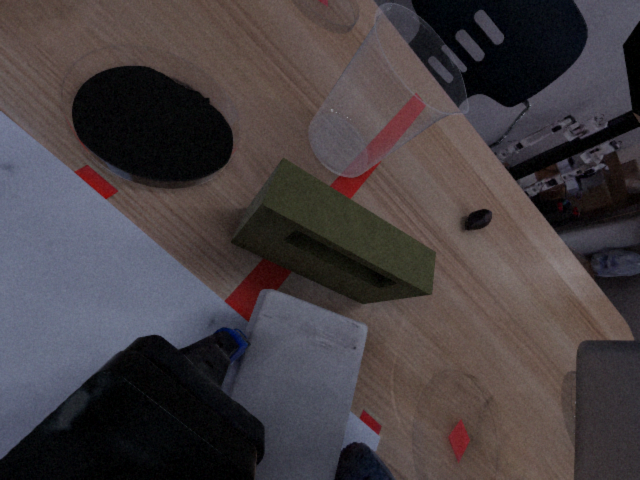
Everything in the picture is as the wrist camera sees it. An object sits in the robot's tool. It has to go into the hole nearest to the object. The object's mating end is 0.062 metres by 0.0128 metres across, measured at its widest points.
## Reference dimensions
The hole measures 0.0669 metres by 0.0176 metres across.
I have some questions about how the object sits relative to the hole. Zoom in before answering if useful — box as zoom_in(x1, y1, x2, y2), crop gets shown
zoom_in(200, 130, 550, 480)
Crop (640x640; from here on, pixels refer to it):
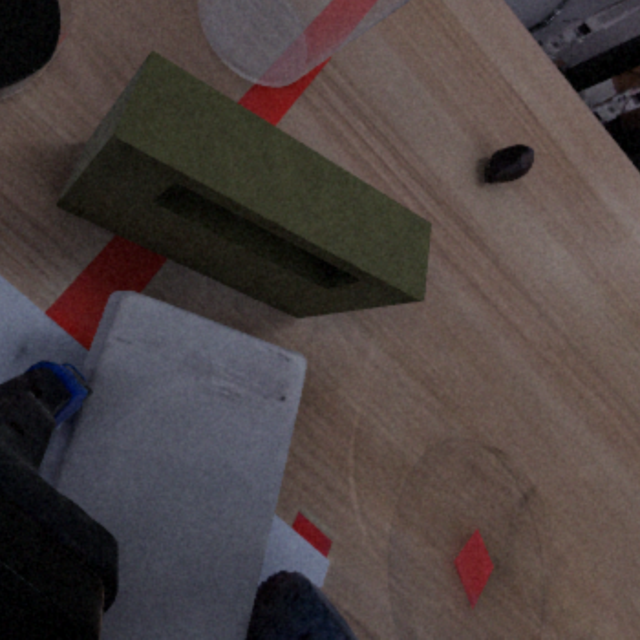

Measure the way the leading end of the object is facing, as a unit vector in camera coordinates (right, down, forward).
[0.29, -0.89, 0.35]

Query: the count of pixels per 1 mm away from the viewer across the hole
1.3

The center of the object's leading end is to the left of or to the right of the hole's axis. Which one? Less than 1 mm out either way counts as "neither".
left

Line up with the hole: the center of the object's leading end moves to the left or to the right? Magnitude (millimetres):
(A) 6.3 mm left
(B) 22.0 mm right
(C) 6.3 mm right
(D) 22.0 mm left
C

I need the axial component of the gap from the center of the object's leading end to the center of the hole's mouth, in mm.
25.1

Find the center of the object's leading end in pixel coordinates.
(216, 322)

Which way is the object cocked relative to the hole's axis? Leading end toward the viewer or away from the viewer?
toward

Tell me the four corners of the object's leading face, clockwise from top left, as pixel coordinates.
(114, 287), (127, 285), (311, 355), (287, 353)

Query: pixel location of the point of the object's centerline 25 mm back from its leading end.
(189, 412)

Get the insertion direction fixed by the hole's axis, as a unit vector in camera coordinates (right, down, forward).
[0.27, -0.85, 0.45]

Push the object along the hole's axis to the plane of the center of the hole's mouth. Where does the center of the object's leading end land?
(237, 245)

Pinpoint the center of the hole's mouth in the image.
(260, 242)

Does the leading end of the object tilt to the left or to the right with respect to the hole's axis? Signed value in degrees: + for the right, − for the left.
+0.8

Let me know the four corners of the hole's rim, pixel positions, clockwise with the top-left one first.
(151, 201), (176, 182), (363, 281), (325, 289)

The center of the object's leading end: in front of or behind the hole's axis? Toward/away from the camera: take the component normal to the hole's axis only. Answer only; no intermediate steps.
behind
